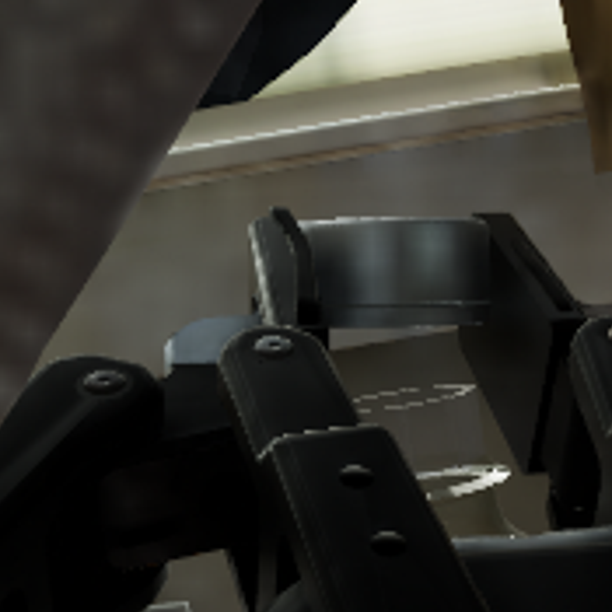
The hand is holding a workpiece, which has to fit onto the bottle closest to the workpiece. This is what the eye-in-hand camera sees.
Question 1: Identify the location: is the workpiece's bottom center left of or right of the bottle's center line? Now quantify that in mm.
0 mm
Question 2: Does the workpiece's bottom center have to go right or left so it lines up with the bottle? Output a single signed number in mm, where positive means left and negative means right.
0
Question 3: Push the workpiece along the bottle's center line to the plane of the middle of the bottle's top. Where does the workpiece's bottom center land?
(403, 407)
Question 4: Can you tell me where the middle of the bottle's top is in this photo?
(400, 398)
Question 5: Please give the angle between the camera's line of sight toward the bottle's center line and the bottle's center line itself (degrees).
84°
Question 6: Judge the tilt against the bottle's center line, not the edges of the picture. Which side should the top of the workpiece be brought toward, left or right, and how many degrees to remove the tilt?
Left, 8°
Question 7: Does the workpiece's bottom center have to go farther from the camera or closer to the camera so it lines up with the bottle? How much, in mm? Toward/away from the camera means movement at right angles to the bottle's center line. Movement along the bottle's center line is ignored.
Unclear from this view: probably between 3 mm closer and 17 mm farther. A closer look or another angle would help.
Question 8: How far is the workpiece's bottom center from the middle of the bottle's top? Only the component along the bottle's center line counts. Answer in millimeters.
12 mm
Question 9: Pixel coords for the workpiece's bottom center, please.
(390, 321)
